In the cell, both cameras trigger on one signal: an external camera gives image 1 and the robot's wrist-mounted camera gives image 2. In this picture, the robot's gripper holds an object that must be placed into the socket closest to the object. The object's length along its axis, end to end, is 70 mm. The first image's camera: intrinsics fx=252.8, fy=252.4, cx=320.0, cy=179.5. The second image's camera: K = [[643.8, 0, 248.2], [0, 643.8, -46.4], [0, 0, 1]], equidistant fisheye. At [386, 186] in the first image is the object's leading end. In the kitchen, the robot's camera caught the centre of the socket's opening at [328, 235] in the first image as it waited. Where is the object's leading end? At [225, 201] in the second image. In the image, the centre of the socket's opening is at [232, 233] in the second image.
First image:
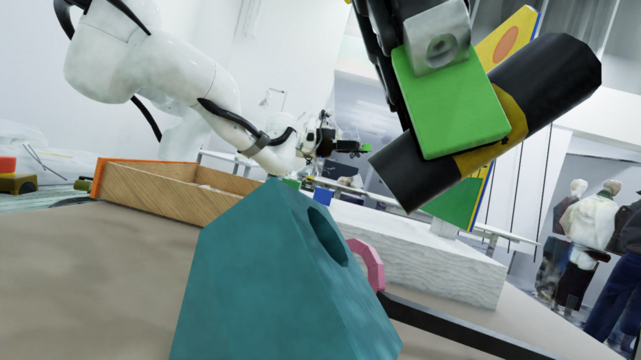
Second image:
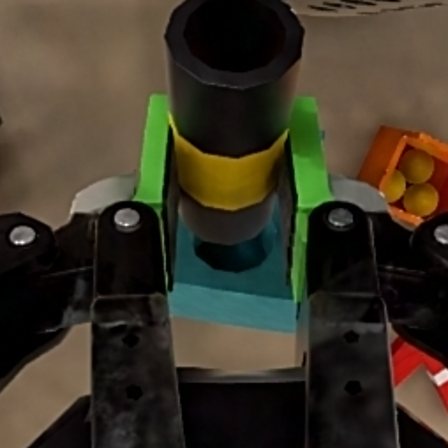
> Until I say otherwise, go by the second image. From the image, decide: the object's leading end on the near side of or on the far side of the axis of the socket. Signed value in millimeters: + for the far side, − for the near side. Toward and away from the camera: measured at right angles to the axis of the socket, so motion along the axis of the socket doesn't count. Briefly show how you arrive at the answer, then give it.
The second image: leading end at [225, 201], socket at [232, 233]
The first image: leading end at [386, 186], socket at [328, 235]
Let g be the gap along the axis, d the offset away from the second image's camera, and s the offset to the right in the second image
s ≈ -2.6 mm
In the second image it looks 8.6 mm out along the axis: 0.42 g + 0.91 d + 0.01 s = 8.6
In the first image it looks 29.0 mm out along the axis: 0.97 g - 0.05 d - 0.26 s = 29.0
Solving: g = 29.0 mm, d = -3.9 mm
=> -3.9
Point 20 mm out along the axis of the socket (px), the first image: [371, 207]
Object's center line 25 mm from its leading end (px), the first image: [443, 147]
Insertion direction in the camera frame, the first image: [-0.80, 0.57, 0.17]
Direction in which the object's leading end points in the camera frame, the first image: [-0.80, 0.58, 0.17]
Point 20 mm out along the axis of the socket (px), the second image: [234, 204]
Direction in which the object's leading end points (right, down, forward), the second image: [-0.05, 0.75, 0.66]
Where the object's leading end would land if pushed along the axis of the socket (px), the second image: [223, 243]
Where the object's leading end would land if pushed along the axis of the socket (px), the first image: [325, 227]
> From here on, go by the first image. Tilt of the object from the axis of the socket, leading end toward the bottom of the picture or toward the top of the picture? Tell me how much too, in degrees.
1° down
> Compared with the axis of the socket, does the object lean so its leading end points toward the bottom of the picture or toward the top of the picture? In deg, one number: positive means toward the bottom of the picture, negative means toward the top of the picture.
1
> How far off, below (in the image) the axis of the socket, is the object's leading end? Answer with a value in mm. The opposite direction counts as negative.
-3.2
